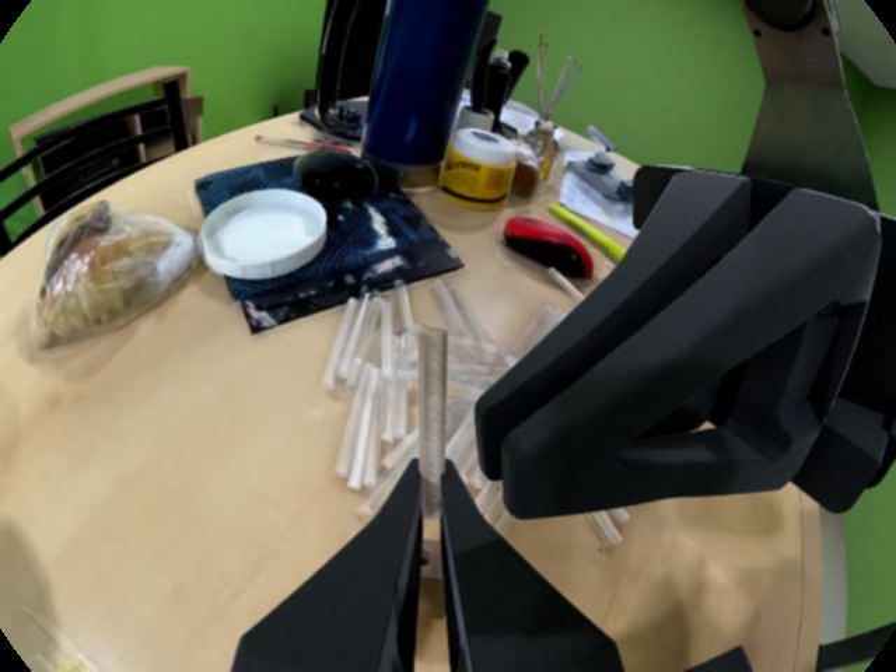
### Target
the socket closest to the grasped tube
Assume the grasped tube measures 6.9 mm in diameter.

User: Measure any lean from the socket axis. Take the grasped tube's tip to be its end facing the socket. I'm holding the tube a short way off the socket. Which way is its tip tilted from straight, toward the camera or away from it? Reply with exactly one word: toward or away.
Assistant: toward

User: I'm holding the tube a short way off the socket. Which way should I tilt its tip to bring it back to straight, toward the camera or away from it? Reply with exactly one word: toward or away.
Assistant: away

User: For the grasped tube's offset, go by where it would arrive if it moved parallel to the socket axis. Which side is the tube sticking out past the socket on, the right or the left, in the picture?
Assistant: right

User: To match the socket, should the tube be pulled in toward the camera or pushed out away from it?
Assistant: Pushed out

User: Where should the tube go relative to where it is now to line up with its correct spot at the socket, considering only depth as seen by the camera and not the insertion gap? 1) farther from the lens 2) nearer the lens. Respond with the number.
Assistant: 1

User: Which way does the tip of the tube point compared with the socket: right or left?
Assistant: Right

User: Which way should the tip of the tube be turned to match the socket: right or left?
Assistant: Left

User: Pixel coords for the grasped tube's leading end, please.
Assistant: [432, 512]

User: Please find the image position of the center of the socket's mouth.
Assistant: [420, 557]

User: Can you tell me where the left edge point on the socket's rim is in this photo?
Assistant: [408, 556]

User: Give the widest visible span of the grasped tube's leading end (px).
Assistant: 24

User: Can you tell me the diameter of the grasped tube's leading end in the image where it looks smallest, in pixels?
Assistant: 15

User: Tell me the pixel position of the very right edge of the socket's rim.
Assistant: [431, 558]

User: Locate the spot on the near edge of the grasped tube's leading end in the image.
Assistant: [431, 520]

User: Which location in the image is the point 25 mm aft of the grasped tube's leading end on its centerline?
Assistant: [432, 439]

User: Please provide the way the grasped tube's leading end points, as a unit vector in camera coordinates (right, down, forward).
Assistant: [-0.02, 0.97, 0.24]

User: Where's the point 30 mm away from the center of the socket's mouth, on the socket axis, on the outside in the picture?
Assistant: [423, 503]

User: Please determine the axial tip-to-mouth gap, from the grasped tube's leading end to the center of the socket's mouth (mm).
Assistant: 28.3

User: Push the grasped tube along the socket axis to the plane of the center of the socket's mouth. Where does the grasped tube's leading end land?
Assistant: [427, 562]

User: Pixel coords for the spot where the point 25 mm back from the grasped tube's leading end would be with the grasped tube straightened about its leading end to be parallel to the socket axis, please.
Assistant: [437, 448]
